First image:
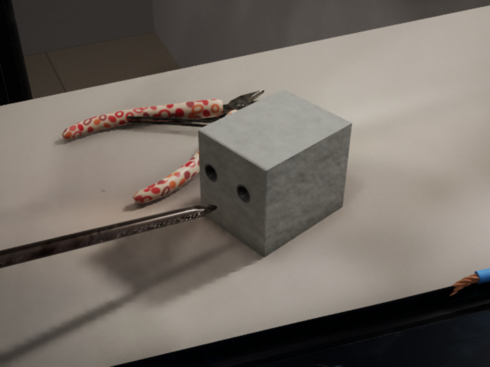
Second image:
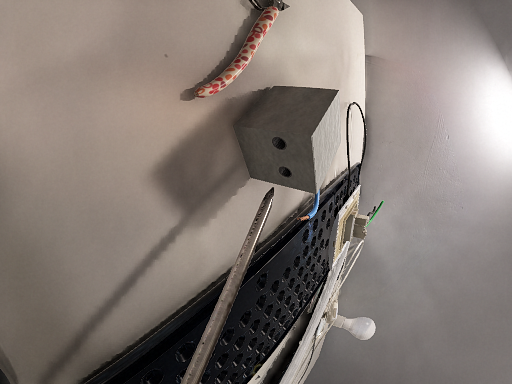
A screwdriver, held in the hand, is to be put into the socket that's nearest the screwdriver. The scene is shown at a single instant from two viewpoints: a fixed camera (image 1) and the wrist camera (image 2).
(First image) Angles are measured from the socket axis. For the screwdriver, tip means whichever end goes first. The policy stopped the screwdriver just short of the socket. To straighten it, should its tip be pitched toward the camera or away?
Its tip should be pitched toward the camera.

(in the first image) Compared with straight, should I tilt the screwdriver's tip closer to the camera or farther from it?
Closer to the camera.

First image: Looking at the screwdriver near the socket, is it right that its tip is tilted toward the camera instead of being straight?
No

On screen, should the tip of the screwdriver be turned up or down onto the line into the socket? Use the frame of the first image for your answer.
up

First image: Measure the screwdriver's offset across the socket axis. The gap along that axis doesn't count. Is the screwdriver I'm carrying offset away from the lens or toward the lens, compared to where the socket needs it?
It's offset away from the lens.

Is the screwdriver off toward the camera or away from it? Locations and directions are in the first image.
away
